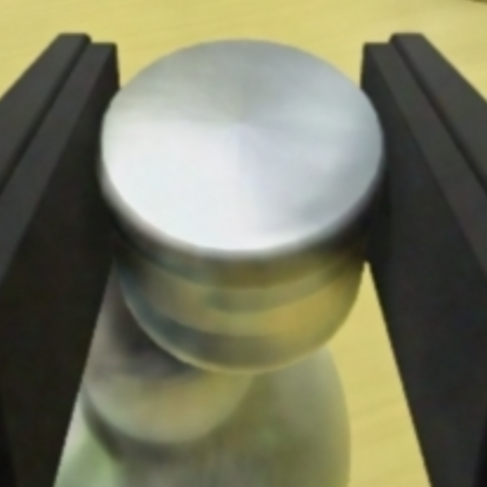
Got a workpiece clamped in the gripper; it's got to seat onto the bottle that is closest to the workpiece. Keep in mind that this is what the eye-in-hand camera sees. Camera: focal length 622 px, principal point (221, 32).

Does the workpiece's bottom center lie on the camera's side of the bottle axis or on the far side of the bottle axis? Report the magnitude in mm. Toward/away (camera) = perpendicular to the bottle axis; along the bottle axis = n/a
camera's side, 3 mm
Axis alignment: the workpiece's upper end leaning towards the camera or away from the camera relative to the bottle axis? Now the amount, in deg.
away, 4°
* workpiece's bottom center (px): (239, 253)
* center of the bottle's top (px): (157, 272)
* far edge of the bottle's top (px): (154, 184)
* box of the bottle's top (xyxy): [52, 185, 260, 384]
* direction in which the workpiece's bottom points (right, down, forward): [0.02, 0.79, 0.61]
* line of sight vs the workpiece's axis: 33°
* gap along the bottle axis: 8 mm
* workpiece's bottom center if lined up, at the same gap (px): (152, 242)
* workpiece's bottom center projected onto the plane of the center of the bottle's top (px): (239, 283)
